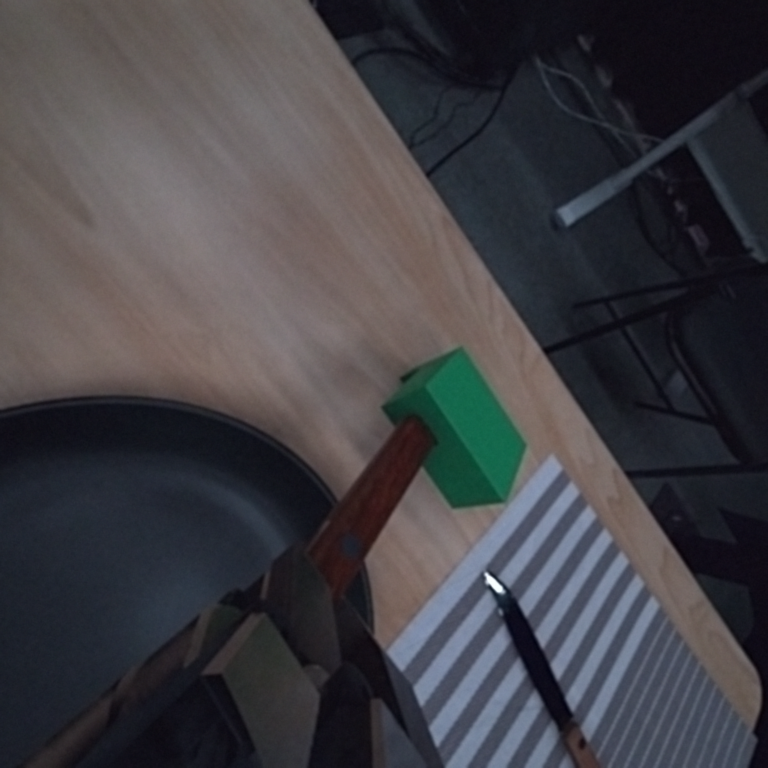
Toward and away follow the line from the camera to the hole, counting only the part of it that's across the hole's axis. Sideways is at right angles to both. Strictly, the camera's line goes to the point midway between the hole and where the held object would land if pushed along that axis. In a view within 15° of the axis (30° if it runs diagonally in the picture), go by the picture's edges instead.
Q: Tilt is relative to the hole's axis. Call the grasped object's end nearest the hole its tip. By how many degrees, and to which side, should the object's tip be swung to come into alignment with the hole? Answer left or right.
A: 3 degrees, right

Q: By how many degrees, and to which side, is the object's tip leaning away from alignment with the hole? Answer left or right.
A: 3 degrees, left

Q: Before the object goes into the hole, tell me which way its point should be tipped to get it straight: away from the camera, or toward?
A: Toward

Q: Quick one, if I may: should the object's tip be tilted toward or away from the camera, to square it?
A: Toward

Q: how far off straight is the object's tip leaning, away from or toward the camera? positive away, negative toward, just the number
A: +5°

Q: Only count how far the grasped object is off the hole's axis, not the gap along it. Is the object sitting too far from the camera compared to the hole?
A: No

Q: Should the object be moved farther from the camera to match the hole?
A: Yes
